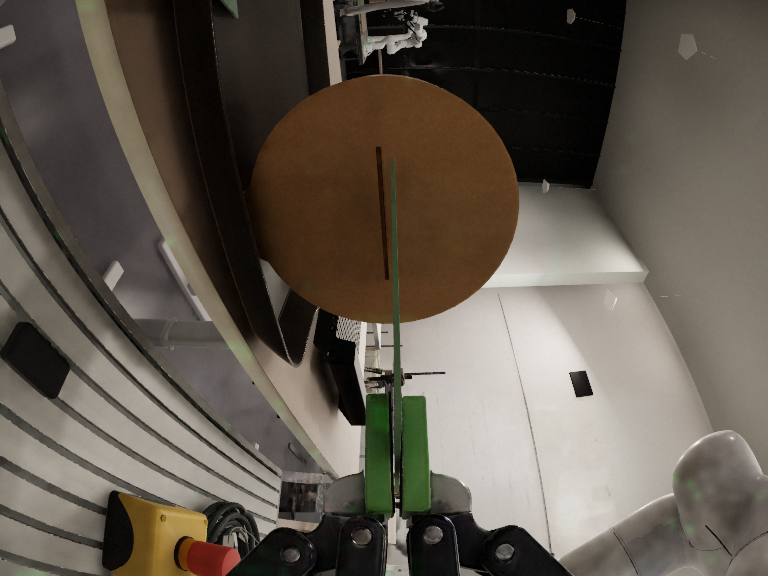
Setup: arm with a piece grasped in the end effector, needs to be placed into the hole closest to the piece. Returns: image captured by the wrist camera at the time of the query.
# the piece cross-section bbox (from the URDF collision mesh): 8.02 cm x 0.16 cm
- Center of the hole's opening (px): [383, 218]
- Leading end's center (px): [393, 227]
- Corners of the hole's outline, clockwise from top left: [375, 146], [380, 146], [389, 279], [385, 279]
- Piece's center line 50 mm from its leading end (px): [394, 299]
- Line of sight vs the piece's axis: 36.2°
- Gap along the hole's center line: 11.4 mm
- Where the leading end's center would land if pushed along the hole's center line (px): [393, 219]
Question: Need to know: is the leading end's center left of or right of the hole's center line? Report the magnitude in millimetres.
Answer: Right, 5.8 mm
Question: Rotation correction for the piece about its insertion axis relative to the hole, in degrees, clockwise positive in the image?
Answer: -2.0
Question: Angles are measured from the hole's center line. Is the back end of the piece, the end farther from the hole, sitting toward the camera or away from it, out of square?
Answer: Away from it
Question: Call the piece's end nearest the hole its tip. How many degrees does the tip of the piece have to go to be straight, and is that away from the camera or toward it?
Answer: 10.3°, away from the camera
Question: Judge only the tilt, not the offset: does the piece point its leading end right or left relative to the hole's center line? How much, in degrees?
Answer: Left, 1.5°
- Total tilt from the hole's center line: 10.4°
